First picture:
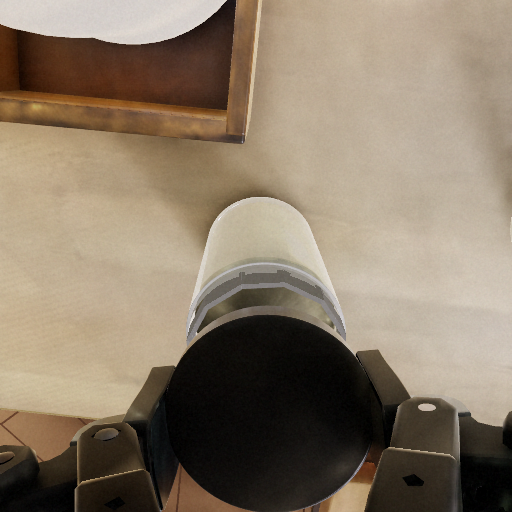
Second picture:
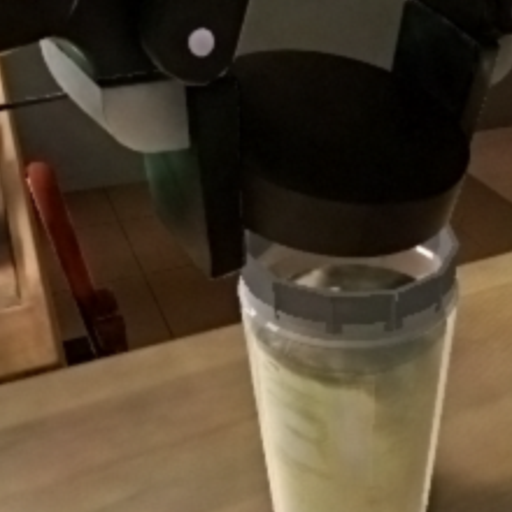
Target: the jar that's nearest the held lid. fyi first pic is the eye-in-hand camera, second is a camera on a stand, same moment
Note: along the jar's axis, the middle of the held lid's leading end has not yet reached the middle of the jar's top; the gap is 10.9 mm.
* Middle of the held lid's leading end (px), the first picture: (269, 398)
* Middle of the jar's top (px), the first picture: (266, 355)
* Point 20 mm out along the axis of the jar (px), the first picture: (267, 398)
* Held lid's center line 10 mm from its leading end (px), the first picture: (269, 413)
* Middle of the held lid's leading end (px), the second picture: (331, 174)
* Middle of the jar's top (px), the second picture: (351, 234)
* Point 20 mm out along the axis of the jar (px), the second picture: (351, 140)
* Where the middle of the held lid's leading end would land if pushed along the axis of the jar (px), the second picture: (332, 221)
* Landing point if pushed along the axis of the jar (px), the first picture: (268, 375)
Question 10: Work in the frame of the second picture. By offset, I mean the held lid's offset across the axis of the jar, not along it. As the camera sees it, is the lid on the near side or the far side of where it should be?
the far side
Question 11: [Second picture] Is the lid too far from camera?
Yes
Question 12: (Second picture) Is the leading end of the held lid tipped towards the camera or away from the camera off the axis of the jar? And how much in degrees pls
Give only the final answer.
Away, 12 degrees
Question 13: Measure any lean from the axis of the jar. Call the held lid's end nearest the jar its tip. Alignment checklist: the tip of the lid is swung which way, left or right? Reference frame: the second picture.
left
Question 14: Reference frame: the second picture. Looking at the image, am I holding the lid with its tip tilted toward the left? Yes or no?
Yes
